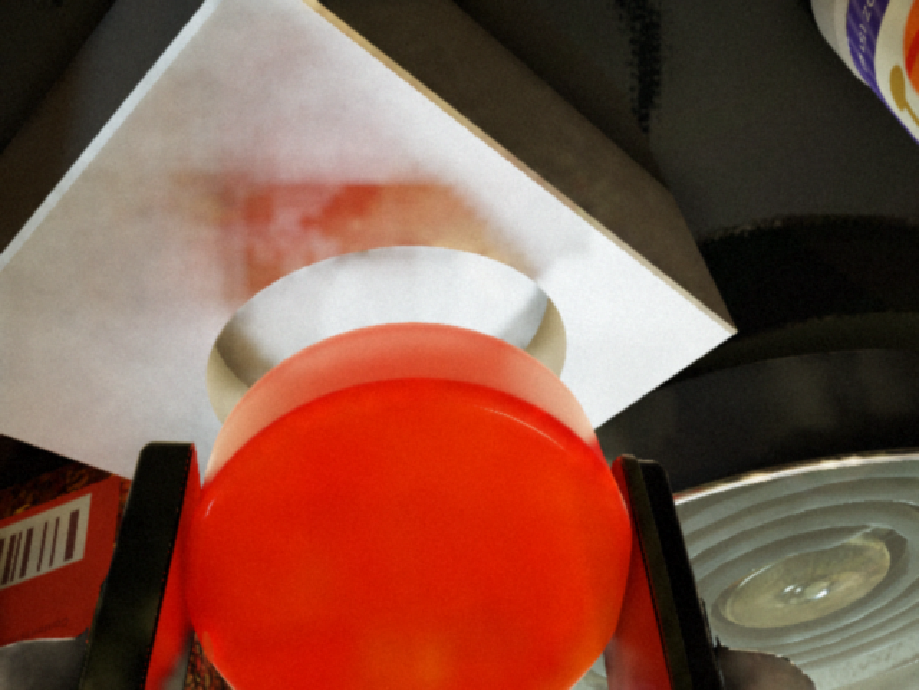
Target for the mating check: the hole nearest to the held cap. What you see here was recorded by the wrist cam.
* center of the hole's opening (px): [391, 378]
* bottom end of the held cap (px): [406, 495]
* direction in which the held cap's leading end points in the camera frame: [-0.08, -0.36, 0.93]
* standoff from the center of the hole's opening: 22.8 mm
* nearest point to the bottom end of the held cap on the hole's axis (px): [406, 495]
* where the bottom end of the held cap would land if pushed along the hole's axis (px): [391, 377]
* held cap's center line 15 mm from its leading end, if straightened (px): [418, 588]

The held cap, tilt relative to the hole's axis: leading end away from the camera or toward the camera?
away

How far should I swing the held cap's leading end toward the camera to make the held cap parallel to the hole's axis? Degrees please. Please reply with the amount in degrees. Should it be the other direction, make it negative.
26

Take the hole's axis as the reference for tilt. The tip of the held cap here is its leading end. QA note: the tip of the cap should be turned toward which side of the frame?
Left

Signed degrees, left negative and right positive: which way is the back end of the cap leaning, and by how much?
-2°
